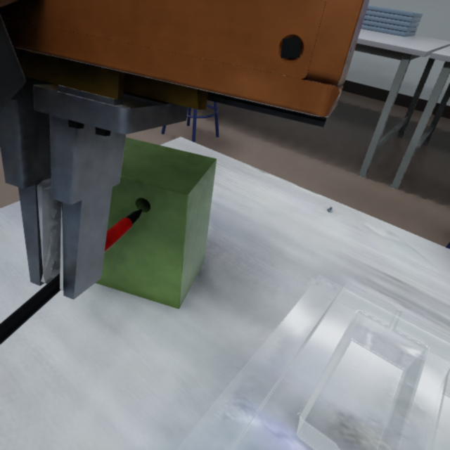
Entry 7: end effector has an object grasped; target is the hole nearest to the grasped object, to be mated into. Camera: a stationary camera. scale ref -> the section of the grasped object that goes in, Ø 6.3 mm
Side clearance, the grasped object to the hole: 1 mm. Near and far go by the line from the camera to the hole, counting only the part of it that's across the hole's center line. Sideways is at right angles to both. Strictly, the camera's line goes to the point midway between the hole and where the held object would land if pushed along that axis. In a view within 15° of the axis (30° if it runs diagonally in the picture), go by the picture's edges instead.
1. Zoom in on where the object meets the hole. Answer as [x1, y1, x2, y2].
[70, 160, 170, 260]
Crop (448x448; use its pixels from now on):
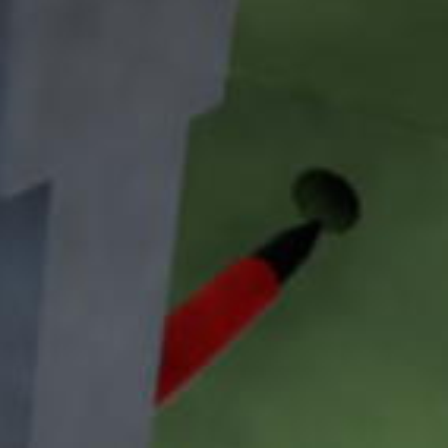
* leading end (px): (318, 224)
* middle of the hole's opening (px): (326, 201)
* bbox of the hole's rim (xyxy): [292, 168, 360, 233]
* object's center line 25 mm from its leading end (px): (184, 342)
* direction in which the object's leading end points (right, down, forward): [0.34, -0.50, 0.80]
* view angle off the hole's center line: 41 degrees
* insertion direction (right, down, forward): [0.27, -0.52, 0.81]
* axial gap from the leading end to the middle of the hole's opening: 1.6 mm
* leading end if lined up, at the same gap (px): (319, 208)
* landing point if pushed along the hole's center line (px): (324, 217)
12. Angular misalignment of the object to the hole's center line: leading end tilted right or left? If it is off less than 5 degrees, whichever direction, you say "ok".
ok
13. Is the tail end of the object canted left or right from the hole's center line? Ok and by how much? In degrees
left, 3 degrees
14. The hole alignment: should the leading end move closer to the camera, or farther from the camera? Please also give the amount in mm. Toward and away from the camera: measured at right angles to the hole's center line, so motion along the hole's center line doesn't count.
closer, 1.9 mm
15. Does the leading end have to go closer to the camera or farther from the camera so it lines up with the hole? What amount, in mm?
closer, 1.9 mm
